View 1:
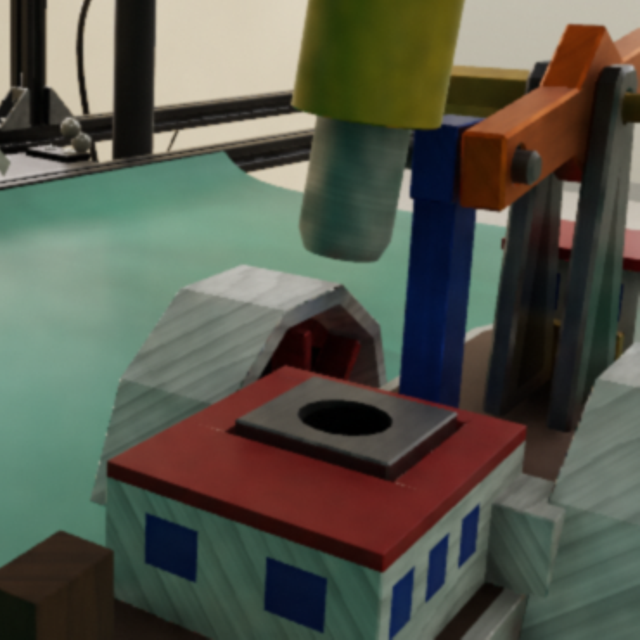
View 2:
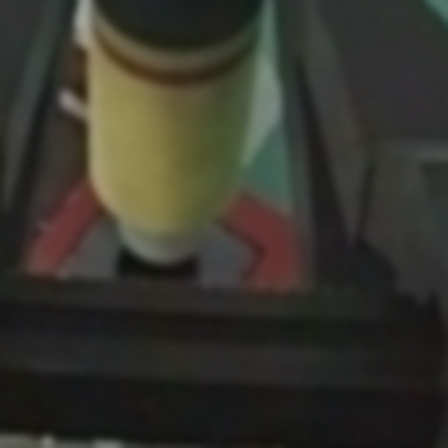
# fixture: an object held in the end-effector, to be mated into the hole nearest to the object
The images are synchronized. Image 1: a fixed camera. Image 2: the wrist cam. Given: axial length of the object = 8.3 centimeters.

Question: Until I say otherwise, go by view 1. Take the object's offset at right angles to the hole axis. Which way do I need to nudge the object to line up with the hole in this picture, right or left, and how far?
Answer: Right, 2.1 mm
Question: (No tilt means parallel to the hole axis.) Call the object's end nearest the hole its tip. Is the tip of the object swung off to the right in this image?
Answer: No.
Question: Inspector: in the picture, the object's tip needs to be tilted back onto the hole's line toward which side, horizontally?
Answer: Right
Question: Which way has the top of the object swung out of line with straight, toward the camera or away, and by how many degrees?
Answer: Away from the camera, 2°
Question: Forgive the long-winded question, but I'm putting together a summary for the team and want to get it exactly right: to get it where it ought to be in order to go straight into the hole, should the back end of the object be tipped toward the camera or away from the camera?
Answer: Toward
